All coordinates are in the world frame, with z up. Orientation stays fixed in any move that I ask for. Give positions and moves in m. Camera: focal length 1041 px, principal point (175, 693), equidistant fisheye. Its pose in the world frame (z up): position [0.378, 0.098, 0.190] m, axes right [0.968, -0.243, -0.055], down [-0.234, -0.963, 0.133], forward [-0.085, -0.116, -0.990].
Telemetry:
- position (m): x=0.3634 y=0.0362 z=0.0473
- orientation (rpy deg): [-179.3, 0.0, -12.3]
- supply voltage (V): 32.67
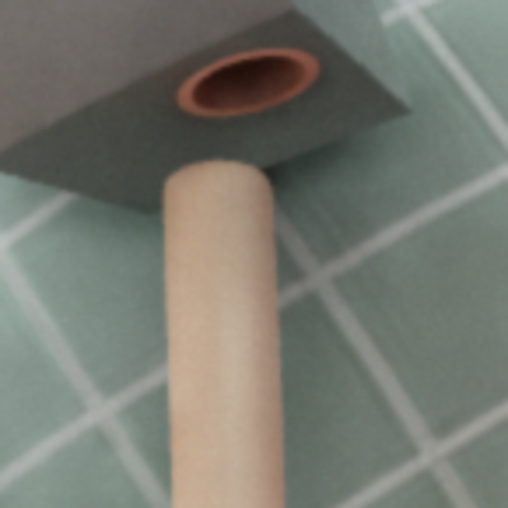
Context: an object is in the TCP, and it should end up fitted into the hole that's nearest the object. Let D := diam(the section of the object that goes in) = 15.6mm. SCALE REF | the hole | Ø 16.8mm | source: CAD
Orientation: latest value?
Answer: [-179.3, 0.0, -12.3]
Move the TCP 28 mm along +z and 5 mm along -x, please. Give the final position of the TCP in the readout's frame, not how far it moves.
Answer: x=0.3584 y=0.0362 z=0.0753
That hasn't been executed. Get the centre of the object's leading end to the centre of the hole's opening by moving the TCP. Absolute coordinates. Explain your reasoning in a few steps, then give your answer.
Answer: Now at x=0.3634 y=0.0362 z=0.0473
Move by x=0.0076 y=0.0107 z=0.0053
x: 0.3634 + 0.0076 = 0.3710
y: 0.0362 + 0.0107 = 0.0469
z: 0.0473 + 0.0053 = 0.0526
Answer: x=0.3710 y=0.0469 z=0.0526
